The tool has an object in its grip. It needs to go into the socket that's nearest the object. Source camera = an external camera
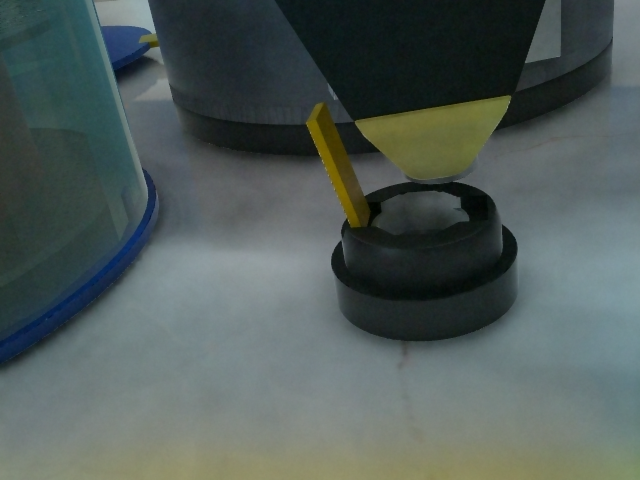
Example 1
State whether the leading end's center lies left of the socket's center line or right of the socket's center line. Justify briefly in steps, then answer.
Leading end at (439, 167), socket at (425, 210)
Gap along the axis ≈ 5.4 mm
Pushed straight in, it lands at (441, 184)
Its miss has a component of 17.9 px right
Scale that way ≈ 3.59 px/mm
Offset = 17.9 / 3.59 = 5.0 mm
So: right

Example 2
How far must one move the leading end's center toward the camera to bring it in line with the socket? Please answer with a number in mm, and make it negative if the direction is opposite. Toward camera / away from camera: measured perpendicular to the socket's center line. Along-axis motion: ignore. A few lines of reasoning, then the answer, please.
Leading end at (439, 167), socket at (425, 210)
Gap along the axis ≈ 5.4 mm
Pushed straight in, it lands at (441, 184)
Its miss has a component of 24.2 px away from the camera
Scale that way ≈ 1.53 px/mm
Offset = 24.2 / 1.53 = 15.8 mm
So: 15.8

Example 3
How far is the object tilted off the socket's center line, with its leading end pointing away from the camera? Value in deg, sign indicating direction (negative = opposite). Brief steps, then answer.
If it were straight, the object would be seen about 67° from end-on
It's seen about 66° from end-on
Its top leans 67 - 66 = 1° toward the camera, so its leading end points away from the camera
So: 1

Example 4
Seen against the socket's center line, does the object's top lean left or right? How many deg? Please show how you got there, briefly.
Leading end at (439, 167)
10 mm back along its center line: (436, 135)
If it were straight, that would be at (437, 135)
The difference has a component of 1.1 px left
At about 3.61 px/mm, that's 1.1 / 3.61 = 0.3 mm
Its top leans asin(0.3 / 10) = 2° that way, so its leading end points right
So: left, 2 degrees
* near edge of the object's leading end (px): (441, 184)
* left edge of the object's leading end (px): (401, 172)
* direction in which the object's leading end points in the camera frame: [0.18, 0.86, 0.47]
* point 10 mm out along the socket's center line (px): (422, 177)
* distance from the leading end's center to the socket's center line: 16.6 mm
